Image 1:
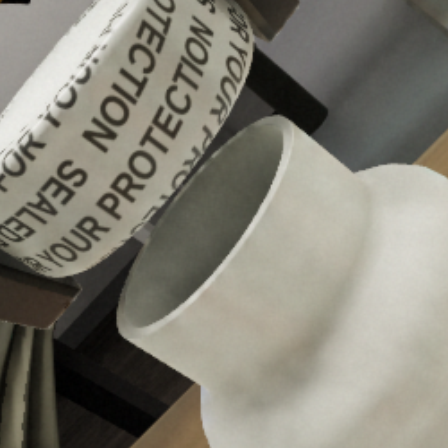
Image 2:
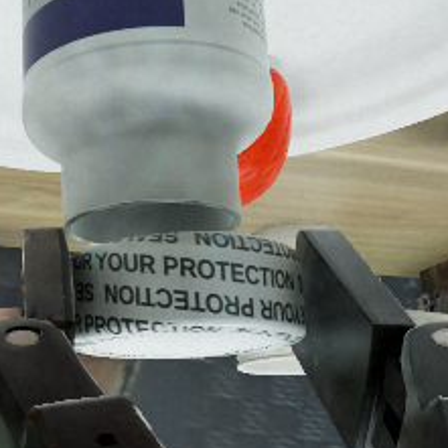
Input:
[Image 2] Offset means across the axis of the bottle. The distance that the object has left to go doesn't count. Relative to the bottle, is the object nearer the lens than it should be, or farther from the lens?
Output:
Nearer

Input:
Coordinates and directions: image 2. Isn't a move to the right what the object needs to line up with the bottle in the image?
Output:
No

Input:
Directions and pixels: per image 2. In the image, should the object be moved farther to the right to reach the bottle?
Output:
No

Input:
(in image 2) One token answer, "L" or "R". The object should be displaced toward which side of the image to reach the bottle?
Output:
L

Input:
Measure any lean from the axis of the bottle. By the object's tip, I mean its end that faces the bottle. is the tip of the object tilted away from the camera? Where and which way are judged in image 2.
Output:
no
